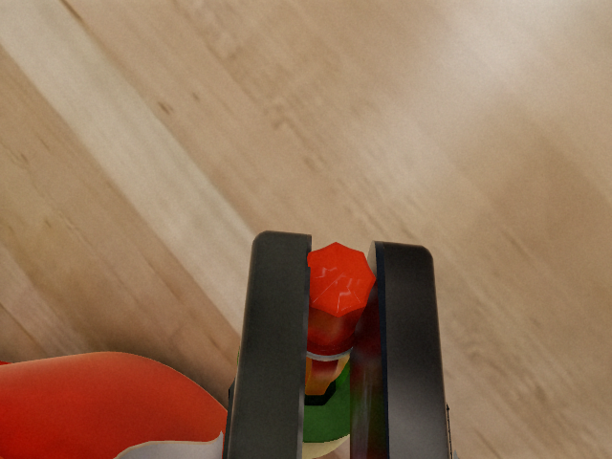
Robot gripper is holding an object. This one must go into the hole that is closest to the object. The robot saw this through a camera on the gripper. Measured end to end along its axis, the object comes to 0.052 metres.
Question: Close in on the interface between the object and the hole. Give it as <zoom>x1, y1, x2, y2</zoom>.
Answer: <zoom>200, 259, 400, 459</zoom>
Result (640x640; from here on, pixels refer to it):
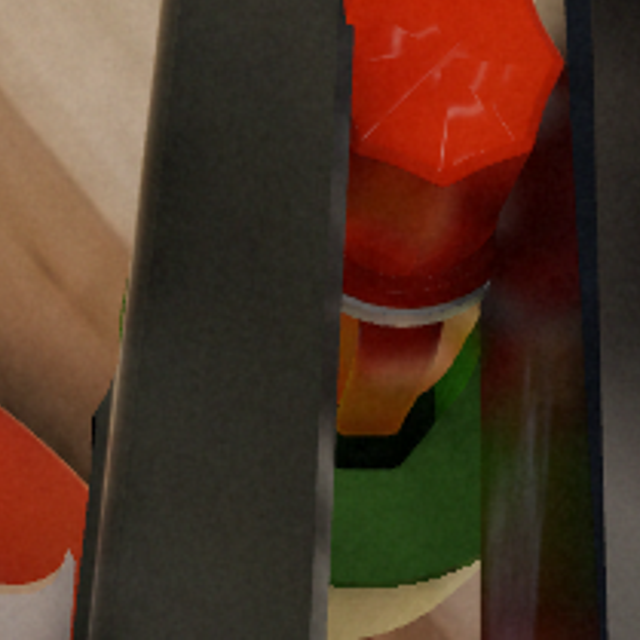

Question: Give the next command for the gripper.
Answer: It's lined up and straight, so slide it straight in.

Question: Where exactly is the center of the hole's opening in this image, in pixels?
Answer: (364, 333)

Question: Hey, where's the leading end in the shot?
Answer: (365, 320)

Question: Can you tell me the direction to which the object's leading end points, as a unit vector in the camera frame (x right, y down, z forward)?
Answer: [-0.04, 0.33, 0.94]

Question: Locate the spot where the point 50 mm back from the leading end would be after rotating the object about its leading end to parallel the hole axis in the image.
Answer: (448, 54)

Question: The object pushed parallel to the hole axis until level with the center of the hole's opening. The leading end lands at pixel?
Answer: (362, 330)
